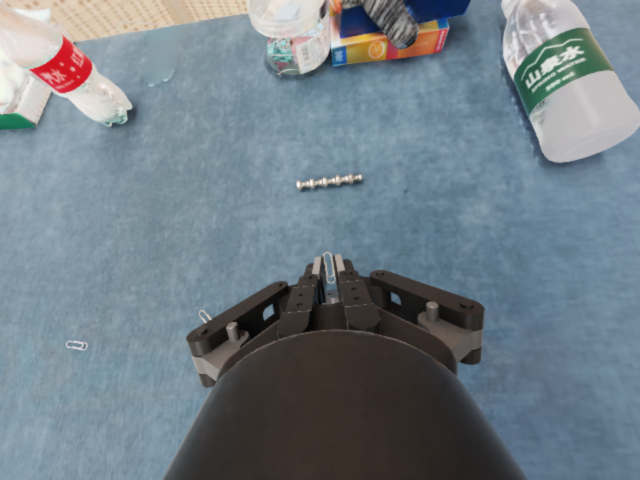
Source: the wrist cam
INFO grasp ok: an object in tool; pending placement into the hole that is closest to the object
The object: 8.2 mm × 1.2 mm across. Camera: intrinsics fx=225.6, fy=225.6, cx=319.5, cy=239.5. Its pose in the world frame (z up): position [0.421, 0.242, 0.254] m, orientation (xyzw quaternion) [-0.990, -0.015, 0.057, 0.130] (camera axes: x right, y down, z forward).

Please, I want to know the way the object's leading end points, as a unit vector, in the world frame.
[0.11, -0.84, -0.53]
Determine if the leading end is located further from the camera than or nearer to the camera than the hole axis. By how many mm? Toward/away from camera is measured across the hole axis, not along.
2 mm further
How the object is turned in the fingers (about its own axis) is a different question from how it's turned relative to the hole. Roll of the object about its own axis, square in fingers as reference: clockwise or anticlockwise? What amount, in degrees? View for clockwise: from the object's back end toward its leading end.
Unclear from this view: somewhere between 38° clockwise and 10° anticlockwise. I'd look again from closer, or from another side.
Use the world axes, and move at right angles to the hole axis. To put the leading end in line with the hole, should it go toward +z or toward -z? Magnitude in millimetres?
Unclear from this view: probably between 0 mm and 10 mm +z. A closer look or another angle would help.
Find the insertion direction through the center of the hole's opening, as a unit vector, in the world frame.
[0.16, -0.88, -0.44]
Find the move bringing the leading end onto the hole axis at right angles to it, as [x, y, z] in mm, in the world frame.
[0.2, -1.0, 2.1]
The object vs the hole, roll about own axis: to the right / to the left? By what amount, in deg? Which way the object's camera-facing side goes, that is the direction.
Unclear from this view: somewhere between 39° left and 9° right. A closer look or another angle would help.
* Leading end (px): (331, 283)
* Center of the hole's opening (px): (333, 293)
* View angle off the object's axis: 62°
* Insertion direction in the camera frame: [0.17, 0.97, 0.18]
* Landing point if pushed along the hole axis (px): (333, 292)
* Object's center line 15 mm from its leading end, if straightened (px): (328, 266)
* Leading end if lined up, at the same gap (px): (331, 284)
